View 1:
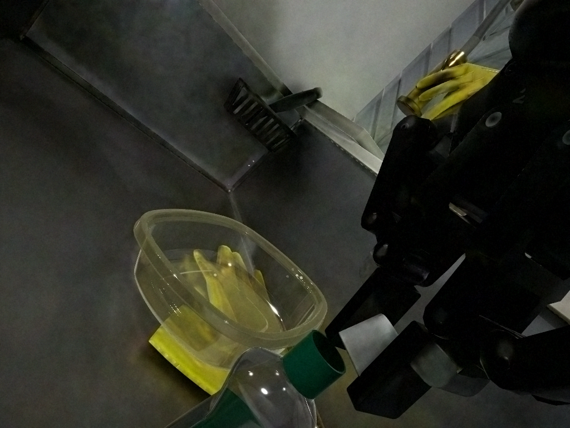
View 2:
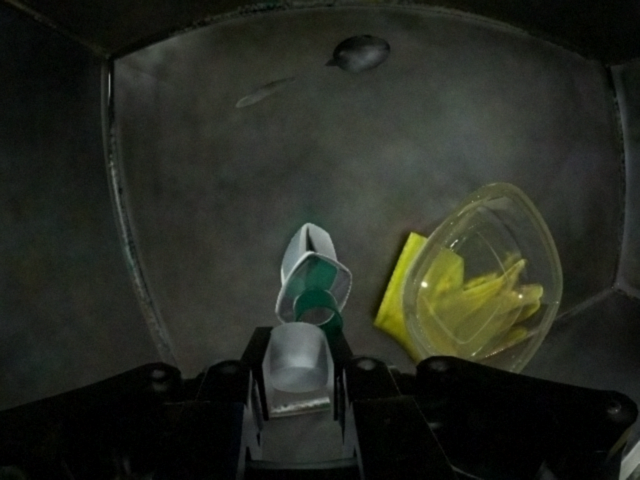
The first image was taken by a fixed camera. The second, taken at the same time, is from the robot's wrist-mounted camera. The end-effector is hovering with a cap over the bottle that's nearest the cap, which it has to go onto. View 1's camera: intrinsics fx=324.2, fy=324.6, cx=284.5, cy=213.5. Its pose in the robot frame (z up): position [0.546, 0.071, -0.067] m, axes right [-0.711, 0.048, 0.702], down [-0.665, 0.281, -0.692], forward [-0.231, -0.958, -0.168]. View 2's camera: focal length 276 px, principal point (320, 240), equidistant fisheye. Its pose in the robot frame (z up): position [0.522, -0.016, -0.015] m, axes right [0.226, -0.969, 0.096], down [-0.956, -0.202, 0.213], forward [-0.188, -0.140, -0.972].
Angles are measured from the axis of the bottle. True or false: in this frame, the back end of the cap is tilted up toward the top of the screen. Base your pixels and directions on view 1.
False
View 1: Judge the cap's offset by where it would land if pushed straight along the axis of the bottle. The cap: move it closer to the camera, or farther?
Farther
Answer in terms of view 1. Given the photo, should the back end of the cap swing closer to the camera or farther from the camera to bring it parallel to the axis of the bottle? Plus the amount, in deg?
closer, 18 degrees
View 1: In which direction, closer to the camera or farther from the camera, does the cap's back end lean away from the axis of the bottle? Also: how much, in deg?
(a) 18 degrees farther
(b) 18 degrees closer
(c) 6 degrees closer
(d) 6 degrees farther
a
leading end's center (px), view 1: (352, 362)
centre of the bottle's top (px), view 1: (328, 350)
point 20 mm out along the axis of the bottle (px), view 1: (365, 319)
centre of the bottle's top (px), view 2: (318, 326)
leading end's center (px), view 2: (296, 339)
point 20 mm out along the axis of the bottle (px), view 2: (324, 354)
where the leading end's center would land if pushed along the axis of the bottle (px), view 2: (296, 330)
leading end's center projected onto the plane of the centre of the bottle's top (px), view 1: (339, 372)
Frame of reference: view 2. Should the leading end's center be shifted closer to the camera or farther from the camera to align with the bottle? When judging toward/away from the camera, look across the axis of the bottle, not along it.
closer
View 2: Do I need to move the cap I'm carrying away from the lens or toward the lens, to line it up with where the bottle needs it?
I need to move it toward the lens.
